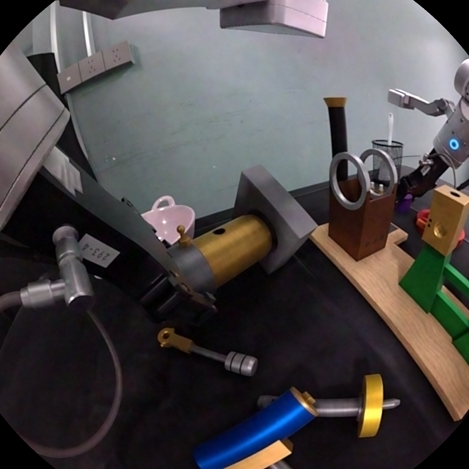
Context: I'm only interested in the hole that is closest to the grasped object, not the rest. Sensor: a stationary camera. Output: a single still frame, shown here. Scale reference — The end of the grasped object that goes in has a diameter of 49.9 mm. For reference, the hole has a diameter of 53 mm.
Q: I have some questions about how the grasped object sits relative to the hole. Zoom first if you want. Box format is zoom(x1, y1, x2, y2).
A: zoom(160, 160, 330, 330)
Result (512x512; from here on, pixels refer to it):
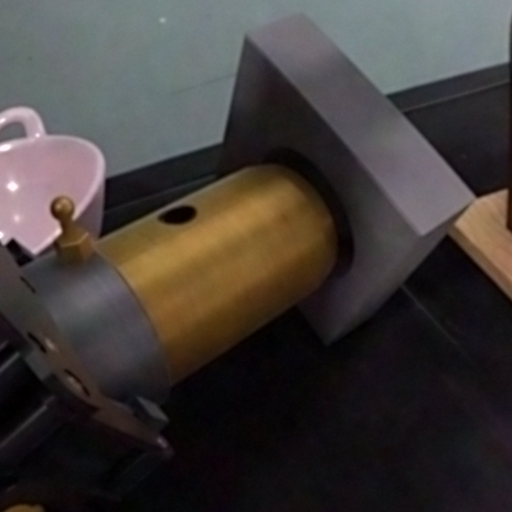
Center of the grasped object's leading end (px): (289, 223)
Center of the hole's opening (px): (304, 214)
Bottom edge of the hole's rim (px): (339, 279)
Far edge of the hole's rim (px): (276, 230)
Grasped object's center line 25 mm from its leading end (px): (238, 253)
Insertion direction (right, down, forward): [0.82, -0.43, 0.36]
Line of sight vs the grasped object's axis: 53 deg
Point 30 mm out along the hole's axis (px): (236, 252)
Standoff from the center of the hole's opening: 5.0 mm
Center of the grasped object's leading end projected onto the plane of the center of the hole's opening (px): (299, 218)
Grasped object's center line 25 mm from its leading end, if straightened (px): (232, 255)
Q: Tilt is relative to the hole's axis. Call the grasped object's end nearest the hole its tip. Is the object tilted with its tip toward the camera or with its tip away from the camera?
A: It's tilted 10° with its tip away from the camera.
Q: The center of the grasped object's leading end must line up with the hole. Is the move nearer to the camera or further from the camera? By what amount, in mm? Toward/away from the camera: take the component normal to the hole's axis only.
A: 4.3 mm nearer
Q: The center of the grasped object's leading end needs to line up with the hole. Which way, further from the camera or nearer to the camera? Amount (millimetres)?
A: 4.3 mm nearer
